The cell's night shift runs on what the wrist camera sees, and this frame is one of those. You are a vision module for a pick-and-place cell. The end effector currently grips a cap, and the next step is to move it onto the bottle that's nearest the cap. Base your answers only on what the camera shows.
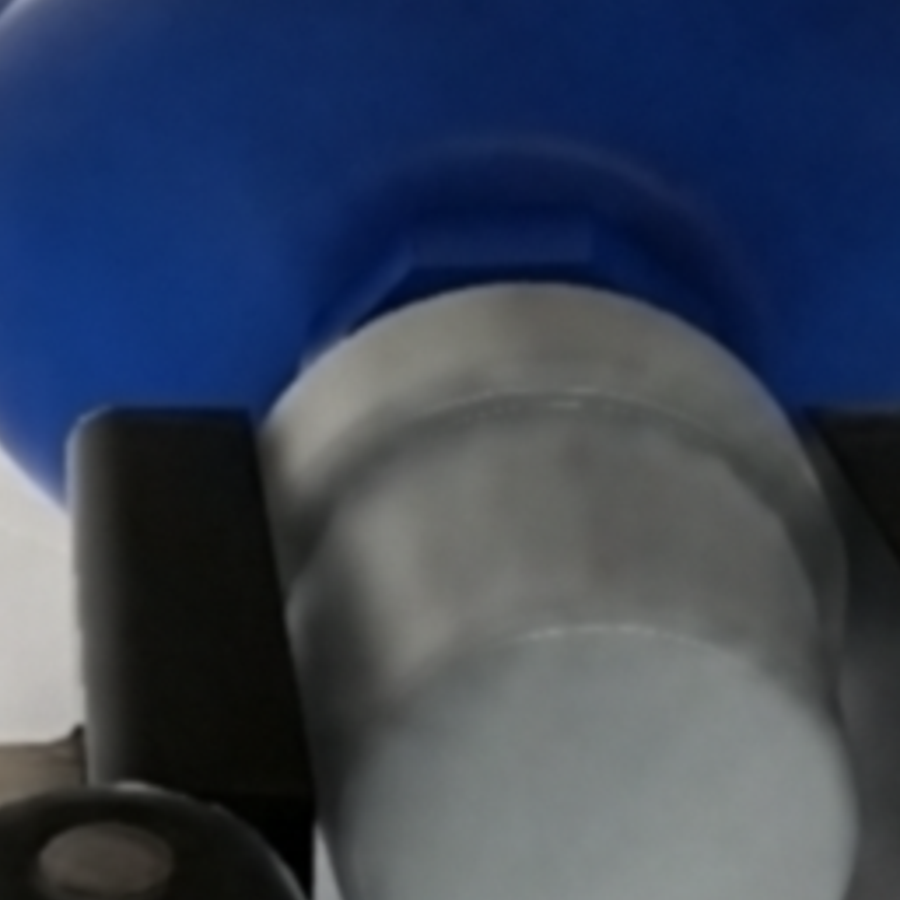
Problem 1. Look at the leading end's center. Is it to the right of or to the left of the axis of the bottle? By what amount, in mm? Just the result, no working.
0 mm
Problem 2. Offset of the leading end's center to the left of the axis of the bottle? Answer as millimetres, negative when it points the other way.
0
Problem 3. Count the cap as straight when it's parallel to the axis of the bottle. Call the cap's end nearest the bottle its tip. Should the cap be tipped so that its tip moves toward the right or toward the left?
Its tip should move toward the right.
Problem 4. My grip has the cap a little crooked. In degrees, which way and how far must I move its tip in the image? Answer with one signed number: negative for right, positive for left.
-7°
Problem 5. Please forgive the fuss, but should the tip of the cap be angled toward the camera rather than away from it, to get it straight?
No
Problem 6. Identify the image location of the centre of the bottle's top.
(512, 461)
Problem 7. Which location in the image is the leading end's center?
(516, 553)
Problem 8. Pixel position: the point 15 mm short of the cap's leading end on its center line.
(563, 729)
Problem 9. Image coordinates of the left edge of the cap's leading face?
(217, 559)
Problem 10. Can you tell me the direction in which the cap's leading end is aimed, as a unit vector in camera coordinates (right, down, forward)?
[0.05, -0.33, 0.94]
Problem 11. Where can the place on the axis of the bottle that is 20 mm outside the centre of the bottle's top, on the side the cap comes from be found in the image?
(509, 651)
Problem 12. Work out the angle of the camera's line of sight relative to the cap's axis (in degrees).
27
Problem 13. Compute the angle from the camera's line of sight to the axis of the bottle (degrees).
22
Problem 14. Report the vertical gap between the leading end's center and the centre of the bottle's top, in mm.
10
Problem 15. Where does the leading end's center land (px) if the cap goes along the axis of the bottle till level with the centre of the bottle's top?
(518, 460)
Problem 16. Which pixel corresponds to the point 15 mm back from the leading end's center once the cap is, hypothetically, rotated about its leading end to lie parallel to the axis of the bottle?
(515, 709)
